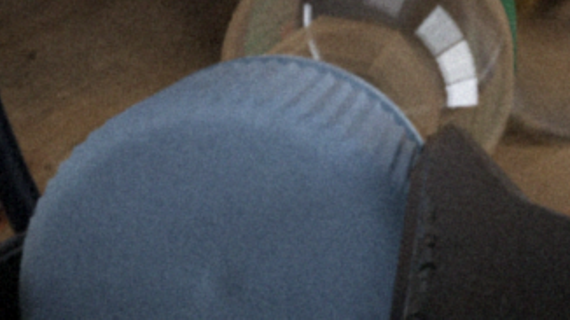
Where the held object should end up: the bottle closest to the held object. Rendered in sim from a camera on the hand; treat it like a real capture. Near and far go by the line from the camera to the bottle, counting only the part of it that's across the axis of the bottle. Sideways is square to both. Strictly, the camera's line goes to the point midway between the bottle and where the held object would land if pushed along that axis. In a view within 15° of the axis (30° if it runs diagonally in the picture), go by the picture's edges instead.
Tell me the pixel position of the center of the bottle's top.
(312, 160)
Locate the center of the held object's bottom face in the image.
(278, 219)
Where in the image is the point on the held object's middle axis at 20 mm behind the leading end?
(228, 291)
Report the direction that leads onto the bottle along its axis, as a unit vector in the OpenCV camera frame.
[0.10, -0.22, 0.97]
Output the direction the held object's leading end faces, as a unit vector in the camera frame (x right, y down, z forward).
[0.06, -0.12, 0.99]
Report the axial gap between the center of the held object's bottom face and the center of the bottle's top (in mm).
18 mm
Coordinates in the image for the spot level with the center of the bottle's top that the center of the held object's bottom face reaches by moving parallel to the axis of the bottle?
(313, 161)
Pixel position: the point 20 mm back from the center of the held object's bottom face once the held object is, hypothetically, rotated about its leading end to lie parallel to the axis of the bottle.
(220, 315)
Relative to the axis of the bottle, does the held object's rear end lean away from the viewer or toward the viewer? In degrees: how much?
toward, 5.8°
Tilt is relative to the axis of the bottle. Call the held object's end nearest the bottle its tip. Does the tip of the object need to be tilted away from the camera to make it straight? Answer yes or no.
no
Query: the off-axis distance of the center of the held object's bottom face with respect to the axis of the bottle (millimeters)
0 mm
